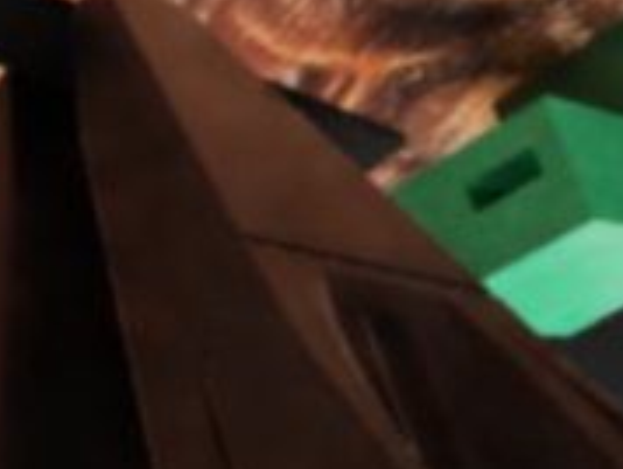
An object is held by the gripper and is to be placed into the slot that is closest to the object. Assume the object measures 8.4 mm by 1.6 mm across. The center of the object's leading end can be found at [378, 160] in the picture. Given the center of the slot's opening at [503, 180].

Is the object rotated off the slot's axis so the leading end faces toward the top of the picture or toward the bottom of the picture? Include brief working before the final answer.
Leading end at [378, 160]
30 mm back along its center line: [163, 80]
If it were straight, that would be at [165, 121]
The difference has a component of 40.5 px toward the top of the picture
At about 11.63 px/mm, that's 40.5 / 11.63 = 3.5 mm
Its tail end leans asin(3.5 / 30) = 7° that way, so its leading end points toward the bottom of the picture
=> Down
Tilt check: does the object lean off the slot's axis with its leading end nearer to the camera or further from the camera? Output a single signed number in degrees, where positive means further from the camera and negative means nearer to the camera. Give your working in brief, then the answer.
If it were straight, the object would be seen about 39° from end-on
It's seen about 43° from end-on
Its tail end leans 43 - 39 = 4° further from the camera, so its leading end points nearer to the camera
=> -4
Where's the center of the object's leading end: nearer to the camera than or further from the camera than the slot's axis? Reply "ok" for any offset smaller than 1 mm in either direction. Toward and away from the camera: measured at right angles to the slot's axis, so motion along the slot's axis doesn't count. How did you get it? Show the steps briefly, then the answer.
Leading end at [378, 160], slot at [503, 180]
Gap along the axis ≈ 25.4 mm
Pushed straight in, it lands at [513, 185]
Its miss has a component of 10.9 px nearer to the camera
Scale that way ≈ 7.21 px/mm
Offset = 10.9 / 7.21 = 1.5 mm
=> Nearer
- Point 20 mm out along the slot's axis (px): [399, 160]
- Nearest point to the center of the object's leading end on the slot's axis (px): [367, 154]
